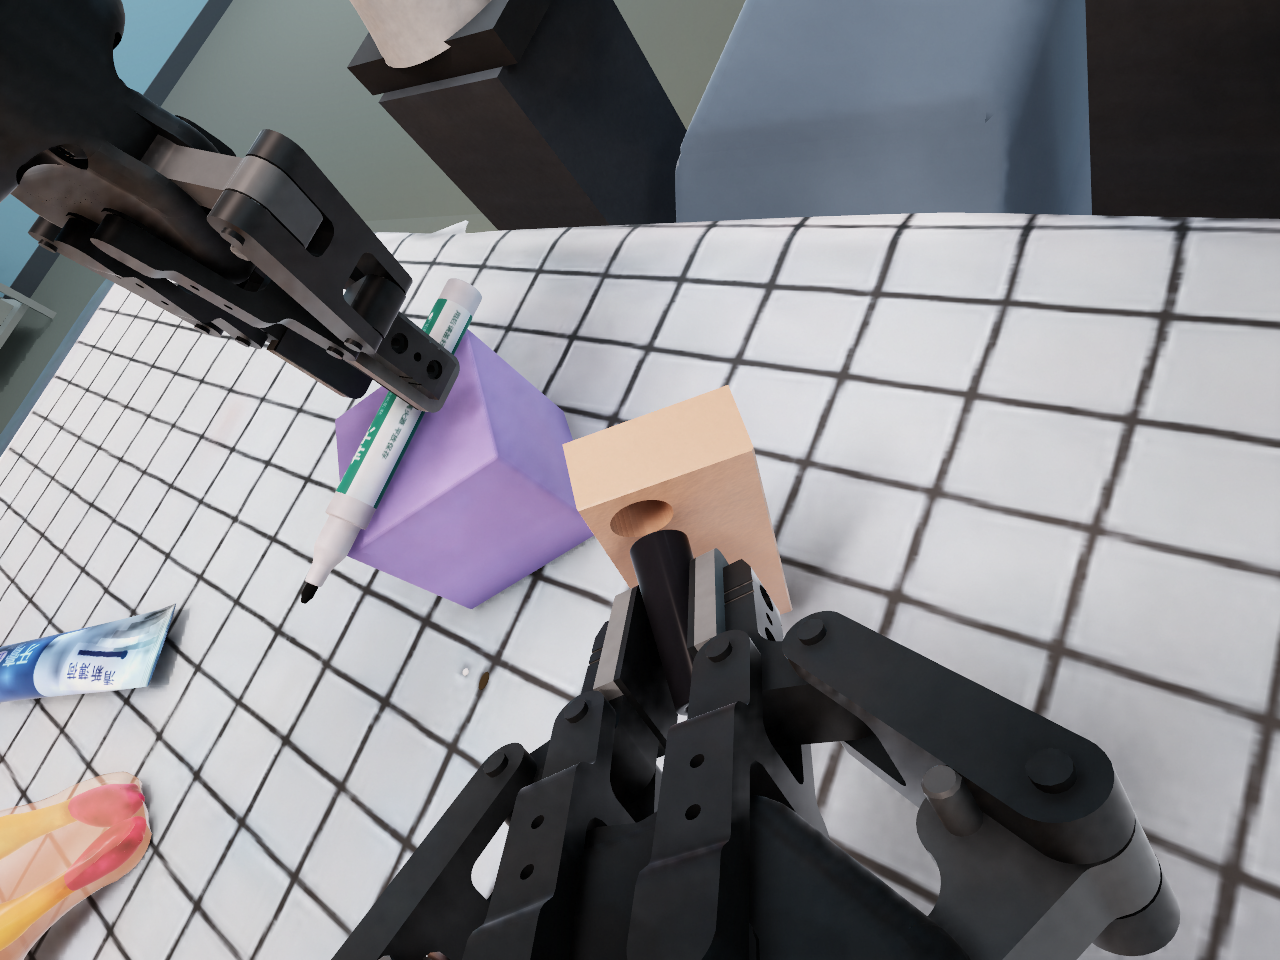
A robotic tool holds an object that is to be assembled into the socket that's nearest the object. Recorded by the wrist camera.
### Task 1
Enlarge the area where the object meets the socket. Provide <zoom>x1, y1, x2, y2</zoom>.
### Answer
<zoom>530, 450, 760, 680</zoom>
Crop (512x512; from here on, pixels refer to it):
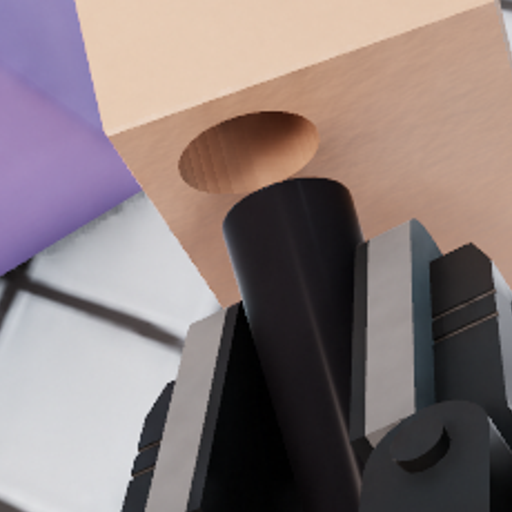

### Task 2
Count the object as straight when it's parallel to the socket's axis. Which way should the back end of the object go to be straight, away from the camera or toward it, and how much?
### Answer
Toward the camera, 2 degrees.

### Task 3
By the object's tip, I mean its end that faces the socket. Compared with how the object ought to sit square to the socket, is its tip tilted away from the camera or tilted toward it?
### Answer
Toward it

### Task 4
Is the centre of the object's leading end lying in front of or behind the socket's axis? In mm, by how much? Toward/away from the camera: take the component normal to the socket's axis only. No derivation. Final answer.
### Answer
behind, 5.5 mm

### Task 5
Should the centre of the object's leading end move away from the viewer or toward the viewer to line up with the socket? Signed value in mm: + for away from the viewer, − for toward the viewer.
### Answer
-5.5
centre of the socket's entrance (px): (249, 153)
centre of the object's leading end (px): (286, 211)
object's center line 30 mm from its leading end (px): (359, 461)
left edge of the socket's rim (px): (179, 173)
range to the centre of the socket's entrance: 18.7 cm
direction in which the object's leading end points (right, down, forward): [-0.24, -0.81, 0.54]
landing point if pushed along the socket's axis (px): (275, 173)
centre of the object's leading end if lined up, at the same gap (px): (260, 193)
